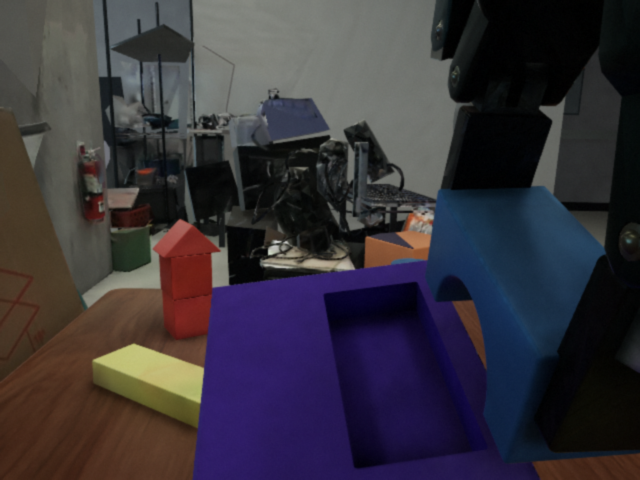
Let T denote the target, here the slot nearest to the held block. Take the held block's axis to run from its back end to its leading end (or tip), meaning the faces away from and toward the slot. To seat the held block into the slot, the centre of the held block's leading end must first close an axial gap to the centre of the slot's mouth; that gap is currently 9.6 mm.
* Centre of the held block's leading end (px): [513, 349]
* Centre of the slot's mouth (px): [391, 357]
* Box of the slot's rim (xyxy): [323, 281, 489, 468]
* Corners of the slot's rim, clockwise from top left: [323, 293], [417, 281], [489, 449], [354, 468]
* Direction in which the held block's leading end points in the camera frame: [-0.01, 0.84, 0.55]
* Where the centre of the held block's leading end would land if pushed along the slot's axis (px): [509, 376]
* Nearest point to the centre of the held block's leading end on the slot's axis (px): [391, 331]
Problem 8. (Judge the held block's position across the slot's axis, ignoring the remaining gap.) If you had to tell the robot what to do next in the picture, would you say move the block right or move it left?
I'd say move it left.
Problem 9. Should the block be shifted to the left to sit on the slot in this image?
Yes
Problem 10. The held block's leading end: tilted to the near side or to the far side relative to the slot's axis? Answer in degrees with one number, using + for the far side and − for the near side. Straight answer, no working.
-2
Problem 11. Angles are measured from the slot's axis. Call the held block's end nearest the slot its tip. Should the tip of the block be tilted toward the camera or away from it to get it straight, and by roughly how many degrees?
Away from the camera, 2°
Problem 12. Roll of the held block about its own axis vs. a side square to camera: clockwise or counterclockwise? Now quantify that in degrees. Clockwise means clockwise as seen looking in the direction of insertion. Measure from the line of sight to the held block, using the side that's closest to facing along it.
33° counterclockwise
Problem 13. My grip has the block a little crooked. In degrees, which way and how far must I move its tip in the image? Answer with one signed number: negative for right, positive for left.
-5°
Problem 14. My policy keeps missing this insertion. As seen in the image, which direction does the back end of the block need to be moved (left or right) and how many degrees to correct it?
Left, 5 degrees
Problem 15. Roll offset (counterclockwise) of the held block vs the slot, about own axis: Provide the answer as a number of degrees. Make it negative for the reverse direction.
-1
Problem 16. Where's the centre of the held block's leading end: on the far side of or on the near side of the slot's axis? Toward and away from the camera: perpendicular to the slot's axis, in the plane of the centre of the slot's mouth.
Near side
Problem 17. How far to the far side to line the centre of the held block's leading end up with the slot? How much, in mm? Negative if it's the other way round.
1
